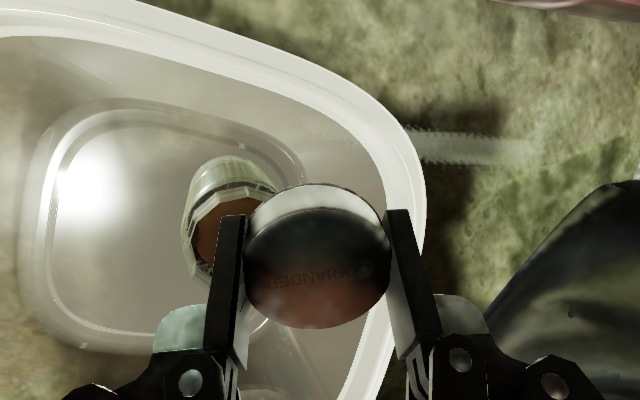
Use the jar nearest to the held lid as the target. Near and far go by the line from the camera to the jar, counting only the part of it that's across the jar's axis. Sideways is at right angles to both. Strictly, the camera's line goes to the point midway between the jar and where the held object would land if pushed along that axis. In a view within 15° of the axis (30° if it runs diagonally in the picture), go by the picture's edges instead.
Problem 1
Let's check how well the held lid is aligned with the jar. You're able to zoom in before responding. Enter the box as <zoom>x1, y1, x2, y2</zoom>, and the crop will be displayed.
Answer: <zoom>160, 70, 490, 400</zoom>
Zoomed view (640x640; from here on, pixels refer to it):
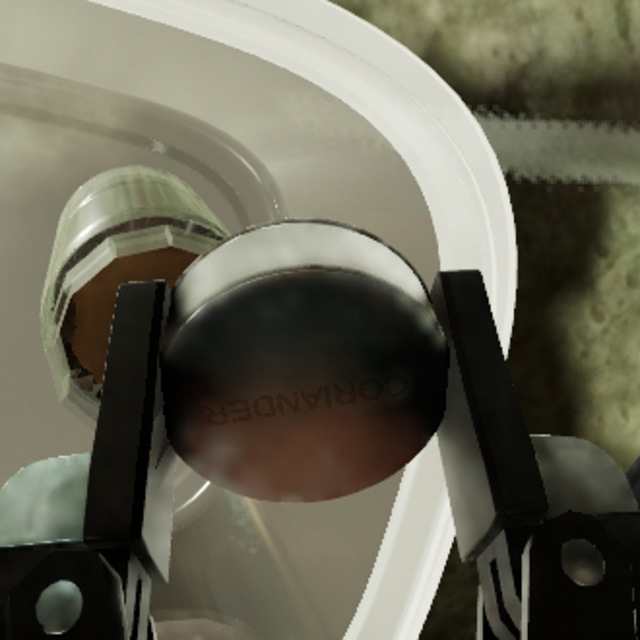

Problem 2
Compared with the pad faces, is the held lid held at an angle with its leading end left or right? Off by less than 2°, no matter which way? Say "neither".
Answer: neither

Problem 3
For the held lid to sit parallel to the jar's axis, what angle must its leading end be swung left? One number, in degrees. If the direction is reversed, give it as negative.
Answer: +17

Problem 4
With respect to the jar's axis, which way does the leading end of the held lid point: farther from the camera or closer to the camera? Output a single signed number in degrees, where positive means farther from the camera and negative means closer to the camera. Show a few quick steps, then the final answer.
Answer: If it were straight, the held lid would be seen about 27° from end-on
It's seen about 35° from end-on
Its back end leans 35 - 27 = 8° farther from the camera, so its leading end points closer to the camera
So: -8

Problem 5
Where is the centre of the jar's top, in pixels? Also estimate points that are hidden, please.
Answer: (165, 347)

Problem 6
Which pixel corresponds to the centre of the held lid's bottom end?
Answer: (299, 340)

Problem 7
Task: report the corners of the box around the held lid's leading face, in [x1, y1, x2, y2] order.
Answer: [159, 216, 434, 445]

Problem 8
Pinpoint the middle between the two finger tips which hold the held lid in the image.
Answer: (297, 302)

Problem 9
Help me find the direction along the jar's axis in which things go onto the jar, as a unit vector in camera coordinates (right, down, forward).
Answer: [-0.29, -0.24, 0.93]

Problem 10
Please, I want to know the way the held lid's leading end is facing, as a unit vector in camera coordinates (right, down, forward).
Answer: [-0.07, -0.46, 0.89]

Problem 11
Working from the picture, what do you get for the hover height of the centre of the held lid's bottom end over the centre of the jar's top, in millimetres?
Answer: 9.6 mm

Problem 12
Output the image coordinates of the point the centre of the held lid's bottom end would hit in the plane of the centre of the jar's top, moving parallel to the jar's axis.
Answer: (284, 321)
